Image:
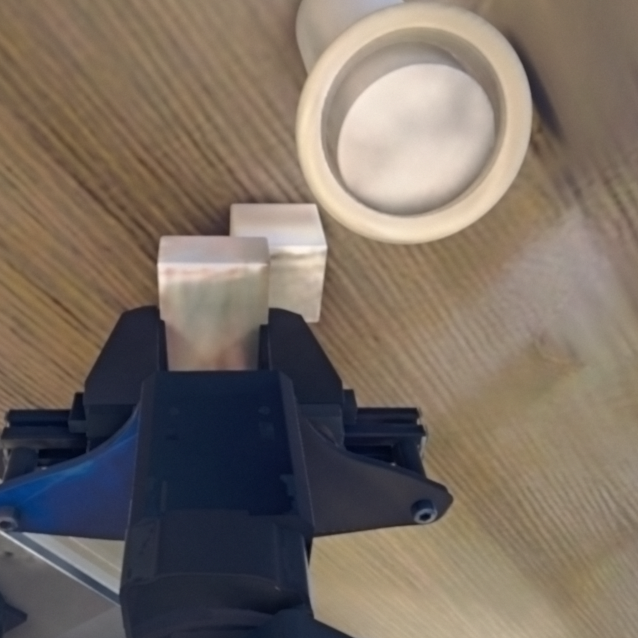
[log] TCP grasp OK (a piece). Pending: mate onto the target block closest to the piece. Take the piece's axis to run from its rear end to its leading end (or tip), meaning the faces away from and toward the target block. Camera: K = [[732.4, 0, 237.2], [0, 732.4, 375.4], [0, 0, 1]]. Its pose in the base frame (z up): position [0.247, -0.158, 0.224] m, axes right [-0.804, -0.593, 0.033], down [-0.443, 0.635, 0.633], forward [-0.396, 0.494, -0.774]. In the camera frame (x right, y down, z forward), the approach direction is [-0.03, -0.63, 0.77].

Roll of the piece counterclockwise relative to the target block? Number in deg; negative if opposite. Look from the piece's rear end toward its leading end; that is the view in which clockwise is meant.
0

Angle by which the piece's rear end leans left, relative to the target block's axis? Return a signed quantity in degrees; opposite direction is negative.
0

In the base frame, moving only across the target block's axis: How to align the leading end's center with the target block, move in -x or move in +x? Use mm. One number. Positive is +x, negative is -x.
-15.0

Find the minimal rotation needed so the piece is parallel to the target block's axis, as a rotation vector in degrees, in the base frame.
[0, 0, 0]

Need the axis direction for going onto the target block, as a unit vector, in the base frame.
[0.00, 0.00, -1.00]

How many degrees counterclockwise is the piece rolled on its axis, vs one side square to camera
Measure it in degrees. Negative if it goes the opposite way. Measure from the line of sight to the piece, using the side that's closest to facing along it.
-1

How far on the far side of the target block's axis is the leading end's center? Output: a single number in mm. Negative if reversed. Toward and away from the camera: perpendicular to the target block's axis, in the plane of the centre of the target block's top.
+0.5
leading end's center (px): x=214, y=326
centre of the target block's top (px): x=277, y=286
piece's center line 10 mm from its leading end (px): x=214, y=346
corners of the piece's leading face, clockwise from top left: x=160, y=234, x=267, y=235, x=258, y=402, x=168, y=402
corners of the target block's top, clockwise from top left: x=232, y=245, x=327, y=245, x=319, y=324, x=231, y=324
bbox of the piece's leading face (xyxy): [160, 234, 267, 402]
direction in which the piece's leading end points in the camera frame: [-0.03, -0.63, 0.78]
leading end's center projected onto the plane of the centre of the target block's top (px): x=213, y=292
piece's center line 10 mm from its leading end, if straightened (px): x=214, y=346
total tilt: 0°
